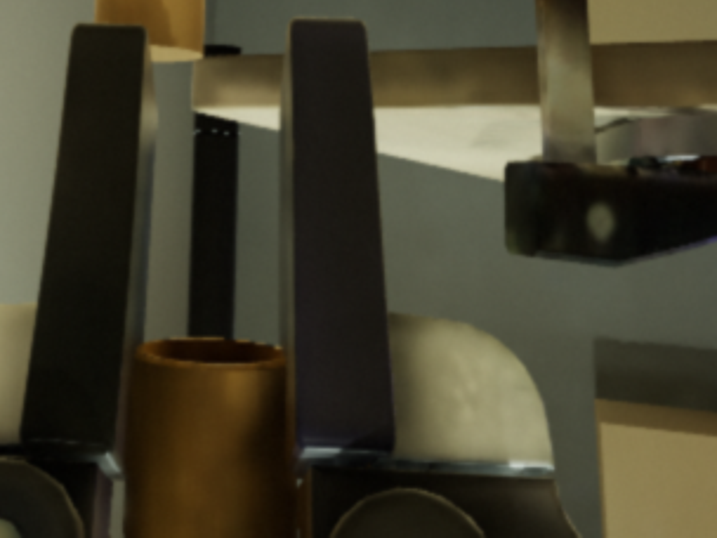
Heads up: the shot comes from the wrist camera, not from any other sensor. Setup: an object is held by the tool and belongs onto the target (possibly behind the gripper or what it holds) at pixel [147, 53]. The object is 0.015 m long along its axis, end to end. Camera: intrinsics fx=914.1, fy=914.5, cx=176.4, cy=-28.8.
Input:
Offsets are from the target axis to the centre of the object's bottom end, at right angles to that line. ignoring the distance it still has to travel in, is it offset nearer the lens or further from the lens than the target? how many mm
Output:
nearer the lens, 5.2 mm

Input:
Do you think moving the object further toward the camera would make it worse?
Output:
Yes

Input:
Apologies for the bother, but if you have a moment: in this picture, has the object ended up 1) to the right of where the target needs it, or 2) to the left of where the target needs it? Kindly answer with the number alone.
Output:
1

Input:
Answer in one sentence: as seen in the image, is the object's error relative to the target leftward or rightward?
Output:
Its error is rightward.
